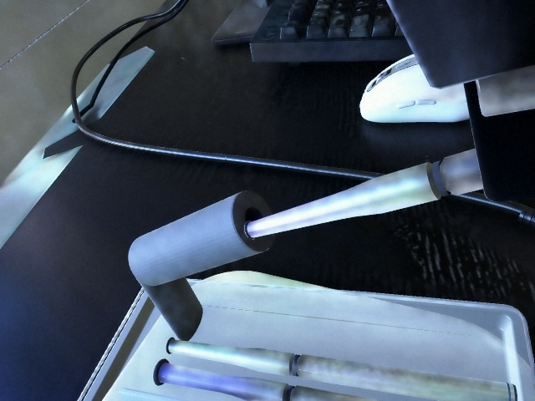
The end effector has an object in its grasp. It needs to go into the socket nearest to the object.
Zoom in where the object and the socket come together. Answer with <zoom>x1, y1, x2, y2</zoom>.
<zoom>190, 170, 340, 320</zoom>
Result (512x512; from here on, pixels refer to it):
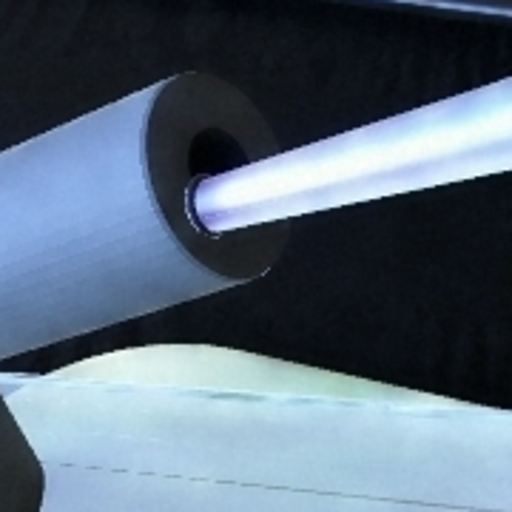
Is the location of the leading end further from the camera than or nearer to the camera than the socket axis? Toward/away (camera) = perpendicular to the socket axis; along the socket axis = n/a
nearer
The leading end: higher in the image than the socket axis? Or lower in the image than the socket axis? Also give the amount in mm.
lower, 2.3 mm
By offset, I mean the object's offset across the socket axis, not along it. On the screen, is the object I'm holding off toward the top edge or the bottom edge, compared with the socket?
bottom
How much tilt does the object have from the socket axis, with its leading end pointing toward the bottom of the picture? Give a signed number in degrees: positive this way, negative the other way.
-4
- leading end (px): [204, 206]
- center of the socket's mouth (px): [222, 174]
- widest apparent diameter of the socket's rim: 99 px
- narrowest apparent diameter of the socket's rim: 61 px
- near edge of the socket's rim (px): [192, 184]
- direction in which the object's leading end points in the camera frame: [-0.78, 0.24, 0.57]
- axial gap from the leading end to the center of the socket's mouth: 4.0 mm
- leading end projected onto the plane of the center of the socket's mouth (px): [174, 217]
